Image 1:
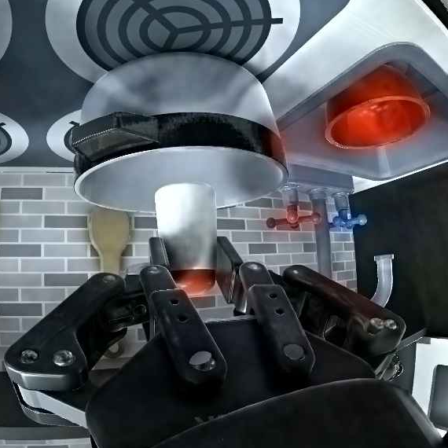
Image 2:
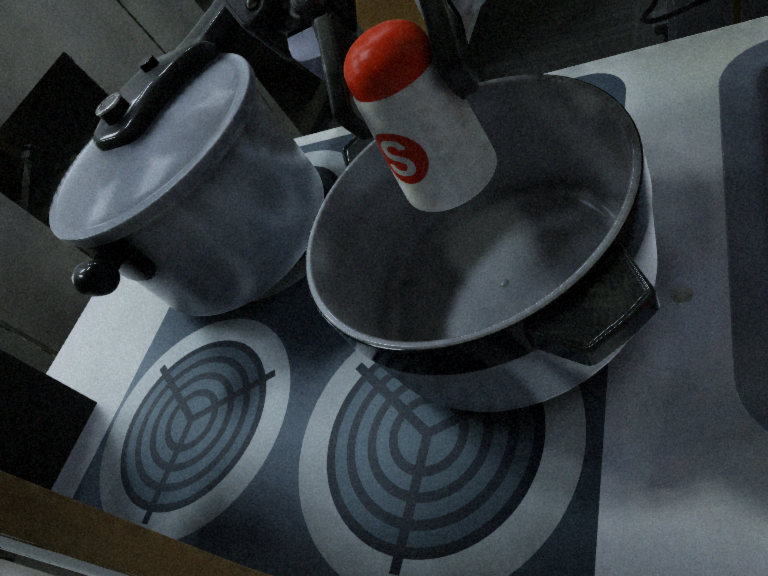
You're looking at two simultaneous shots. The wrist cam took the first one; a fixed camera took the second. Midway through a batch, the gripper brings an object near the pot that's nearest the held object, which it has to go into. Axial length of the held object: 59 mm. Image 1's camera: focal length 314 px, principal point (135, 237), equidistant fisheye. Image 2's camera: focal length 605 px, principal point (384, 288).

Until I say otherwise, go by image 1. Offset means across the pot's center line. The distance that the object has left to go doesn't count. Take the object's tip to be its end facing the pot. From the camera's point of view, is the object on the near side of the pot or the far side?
The near side.

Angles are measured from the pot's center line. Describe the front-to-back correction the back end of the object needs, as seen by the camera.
Leaning away from the camera

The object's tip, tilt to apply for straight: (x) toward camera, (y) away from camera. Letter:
x
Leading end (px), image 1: (185, 191)
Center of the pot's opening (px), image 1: (181, 190)
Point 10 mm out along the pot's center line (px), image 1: (182, 207)
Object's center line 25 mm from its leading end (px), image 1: (187, 234)
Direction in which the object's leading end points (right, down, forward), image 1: [-0.02, -0.98, 0.21]
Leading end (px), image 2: (452, 179)
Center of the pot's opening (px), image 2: (453, 195)
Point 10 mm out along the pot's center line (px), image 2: (441, 175)
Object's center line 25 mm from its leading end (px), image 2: (421, 124)
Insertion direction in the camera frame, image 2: [0.47, 0.56, 0.68]
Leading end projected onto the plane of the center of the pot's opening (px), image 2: (455, 183)
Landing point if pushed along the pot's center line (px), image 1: (184, 187)
